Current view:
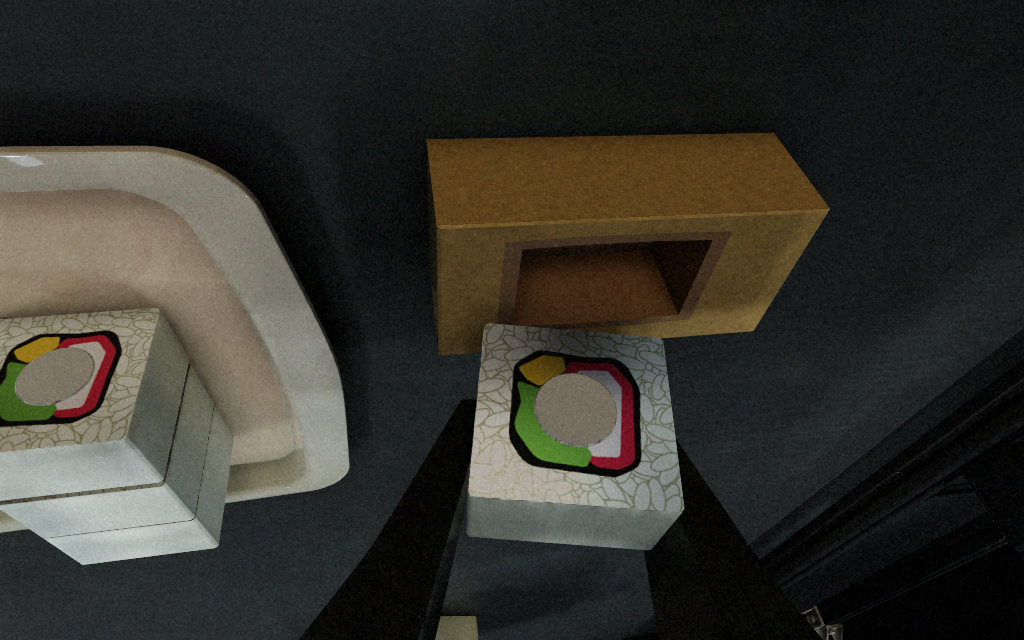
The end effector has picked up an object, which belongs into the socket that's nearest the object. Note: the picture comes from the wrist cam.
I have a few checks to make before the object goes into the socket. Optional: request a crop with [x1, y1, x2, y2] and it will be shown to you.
[340, 150, 770, 580]
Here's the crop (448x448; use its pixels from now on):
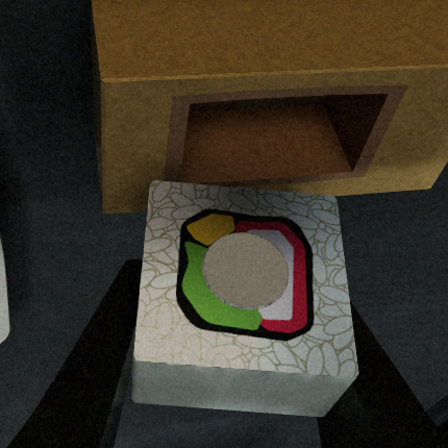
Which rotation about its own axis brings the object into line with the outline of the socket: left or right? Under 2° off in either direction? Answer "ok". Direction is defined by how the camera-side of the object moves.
ok
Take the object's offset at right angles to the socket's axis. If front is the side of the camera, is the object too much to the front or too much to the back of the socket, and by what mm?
Too much to the back, 8 mm.
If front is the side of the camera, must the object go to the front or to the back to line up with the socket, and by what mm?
To the front, 8 mm.
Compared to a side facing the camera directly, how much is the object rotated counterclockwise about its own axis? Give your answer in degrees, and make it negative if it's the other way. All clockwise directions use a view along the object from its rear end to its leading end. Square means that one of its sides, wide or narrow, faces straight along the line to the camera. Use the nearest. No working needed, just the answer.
-9
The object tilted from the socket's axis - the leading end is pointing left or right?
Right
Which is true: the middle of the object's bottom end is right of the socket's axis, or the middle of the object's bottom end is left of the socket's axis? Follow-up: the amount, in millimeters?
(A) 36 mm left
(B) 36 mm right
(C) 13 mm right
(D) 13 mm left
D
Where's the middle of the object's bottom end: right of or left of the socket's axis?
Left
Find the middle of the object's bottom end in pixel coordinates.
(236, 217)
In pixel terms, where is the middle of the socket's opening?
(279, 140)
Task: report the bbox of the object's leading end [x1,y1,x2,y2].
[146, 179, 337, 250]
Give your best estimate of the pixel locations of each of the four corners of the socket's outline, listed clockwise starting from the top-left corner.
(190, 102), (389, 92), (352, 172), (178, 185)
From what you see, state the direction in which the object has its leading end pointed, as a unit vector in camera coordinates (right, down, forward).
[0.05, -0.79, 0.61]
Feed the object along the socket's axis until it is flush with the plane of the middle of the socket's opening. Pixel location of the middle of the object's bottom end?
(226, 180)
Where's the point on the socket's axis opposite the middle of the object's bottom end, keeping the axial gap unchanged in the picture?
(292, 178)
